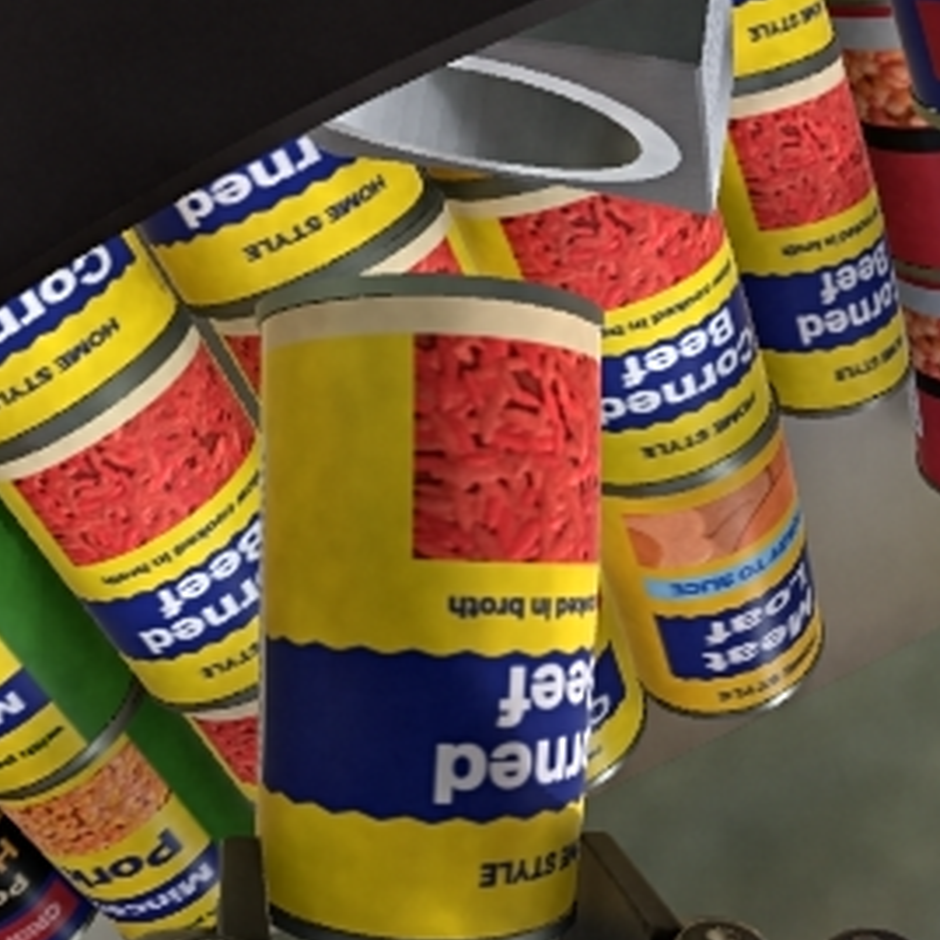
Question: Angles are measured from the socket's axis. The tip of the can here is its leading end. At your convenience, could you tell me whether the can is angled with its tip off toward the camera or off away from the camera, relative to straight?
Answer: Away
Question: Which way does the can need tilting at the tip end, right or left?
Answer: Right
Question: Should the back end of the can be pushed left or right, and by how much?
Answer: Left, 11°
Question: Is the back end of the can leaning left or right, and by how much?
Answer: Right, 11°
